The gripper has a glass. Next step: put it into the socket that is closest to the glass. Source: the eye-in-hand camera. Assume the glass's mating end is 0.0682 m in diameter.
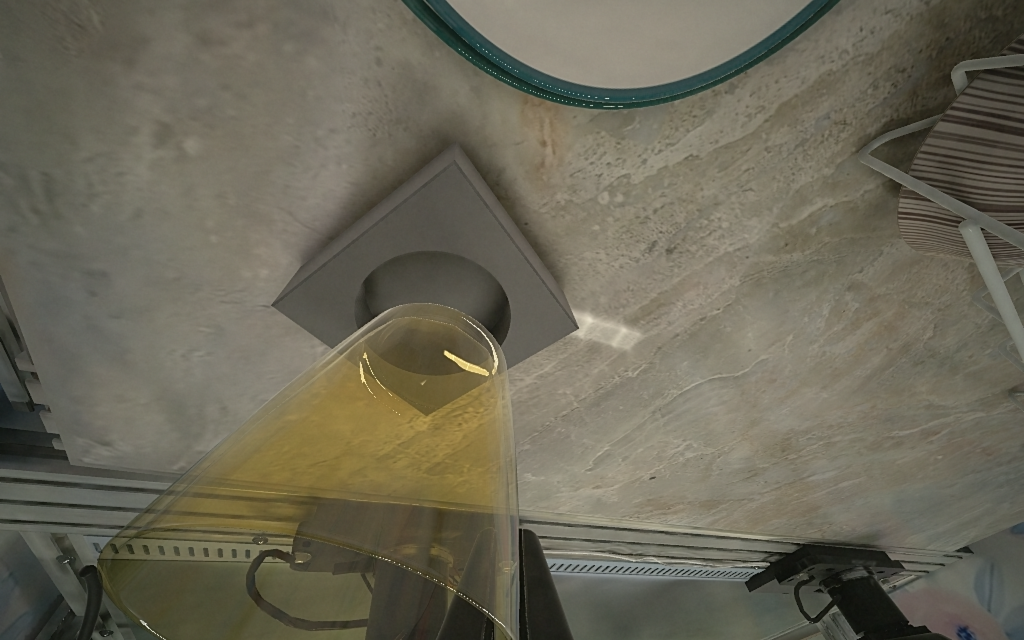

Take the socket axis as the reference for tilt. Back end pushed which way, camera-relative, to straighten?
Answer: Away from the camera.
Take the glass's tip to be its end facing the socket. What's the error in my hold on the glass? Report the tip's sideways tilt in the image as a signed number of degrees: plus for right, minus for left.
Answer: 12°
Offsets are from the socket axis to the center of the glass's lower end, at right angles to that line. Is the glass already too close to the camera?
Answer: No
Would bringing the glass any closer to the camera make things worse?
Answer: No
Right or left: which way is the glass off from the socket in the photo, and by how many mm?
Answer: Right, 1.5 mm
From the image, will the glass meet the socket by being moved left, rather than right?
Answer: Yes
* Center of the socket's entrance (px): (435, 320)
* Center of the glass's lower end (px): (434, 365)
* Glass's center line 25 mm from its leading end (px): (416, 408)
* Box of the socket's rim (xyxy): [354, 251, 510, 375]
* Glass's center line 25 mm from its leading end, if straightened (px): (430, 412)
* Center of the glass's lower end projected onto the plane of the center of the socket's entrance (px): (437, 333)
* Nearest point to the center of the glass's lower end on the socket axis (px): (432, 352)
